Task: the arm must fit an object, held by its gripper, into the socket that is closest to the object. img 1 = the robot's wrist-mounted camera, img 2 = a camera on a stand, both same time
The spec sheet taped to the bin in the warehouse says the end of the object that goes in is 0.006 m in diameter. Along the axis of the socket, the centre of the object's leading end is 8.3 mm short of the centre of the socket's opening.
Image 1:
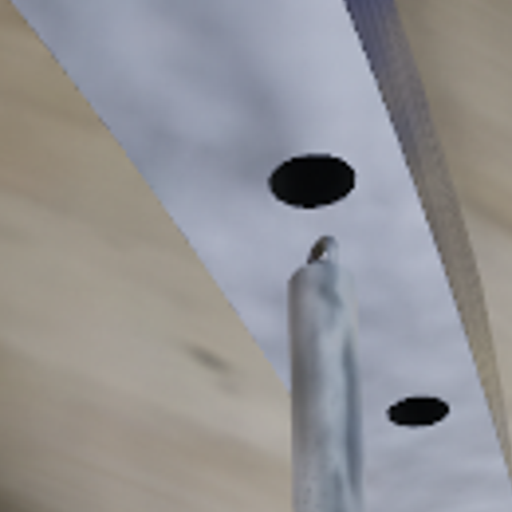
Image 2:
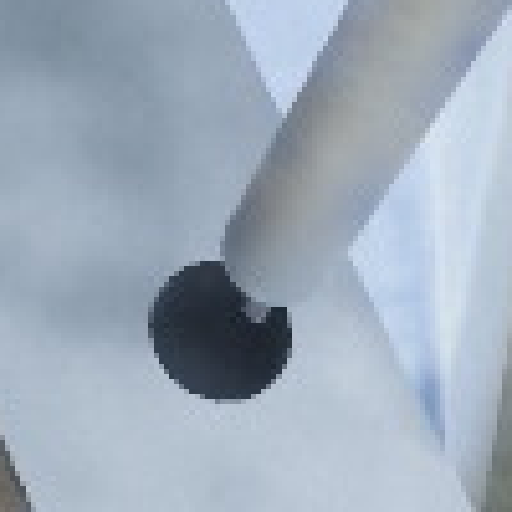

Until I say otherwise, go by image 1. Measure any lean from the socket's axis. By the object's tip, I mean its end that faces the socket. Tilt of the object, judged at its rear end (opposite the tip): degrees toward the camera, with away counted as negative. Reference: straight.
1.7°
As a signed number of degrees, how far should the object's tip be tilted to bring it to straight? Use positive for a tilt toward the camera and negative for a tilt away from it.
+1.7°
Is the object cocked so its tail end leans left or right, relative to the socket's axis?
Left
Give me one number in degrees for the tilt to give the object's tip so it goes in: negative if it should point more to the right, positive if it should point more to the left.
+3.2°
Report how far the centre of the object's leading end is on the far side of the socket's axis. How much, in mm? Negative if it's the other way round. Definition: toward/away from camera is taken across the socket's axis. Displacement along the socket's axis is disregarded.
0
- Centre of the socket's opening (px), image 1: (312, 181)
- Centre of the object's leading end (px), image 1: (320, 241)
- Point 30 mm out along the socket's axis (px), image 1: (342, 430)
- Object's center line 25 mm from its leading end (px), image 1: (328, 459)
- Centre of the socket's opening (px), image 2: (221, 331)
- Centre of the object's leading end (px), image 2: (257, 285)
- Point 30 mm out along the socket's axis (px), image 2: (372, 153)
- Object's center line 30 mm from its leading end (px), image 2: (384, 75)
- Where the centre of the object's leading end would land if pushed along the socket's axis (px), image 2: (220, 328)
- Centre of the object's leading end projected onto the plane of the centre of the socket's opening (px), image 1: (312, 181)
